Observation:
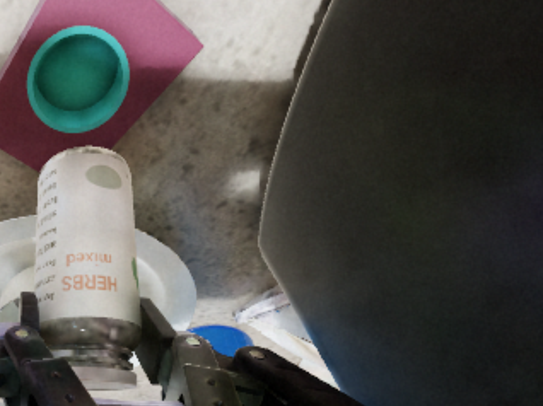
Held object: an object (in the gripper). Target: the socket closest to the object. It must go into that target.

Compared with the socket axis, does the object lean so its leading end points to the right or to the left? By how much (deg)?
right, 3.4°
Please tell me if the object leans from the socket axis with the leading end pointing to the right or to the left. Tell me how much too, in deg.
right, 3.4°
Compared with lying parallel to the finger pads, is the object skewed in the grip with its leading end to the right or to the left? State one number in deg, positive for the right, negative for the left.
0.4
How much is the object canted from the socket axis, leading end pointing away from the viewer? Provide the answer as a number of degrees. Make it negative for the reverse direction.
-20.0
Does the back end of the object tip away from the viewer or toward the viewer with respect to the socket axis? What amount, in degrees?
away, 20.0°
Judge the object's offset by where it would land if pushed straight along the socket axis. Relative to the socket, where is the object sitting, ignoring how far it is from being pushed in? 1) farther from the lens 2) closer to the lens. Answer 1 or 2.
1
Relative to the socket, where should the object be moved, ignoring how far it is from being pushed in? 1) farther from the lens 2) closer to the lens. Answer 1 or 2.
2
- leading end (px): (83, 173)
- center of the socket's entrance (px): (77, 84)
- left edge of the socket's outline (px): (33, 93)
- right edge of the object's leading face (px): (127, 169)
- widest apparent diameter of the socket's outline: 97 px
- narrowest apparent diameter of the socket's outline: 87 px
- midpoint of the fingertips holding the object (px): (81, 311)
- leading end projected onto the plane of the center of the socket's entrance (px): (80, 135)
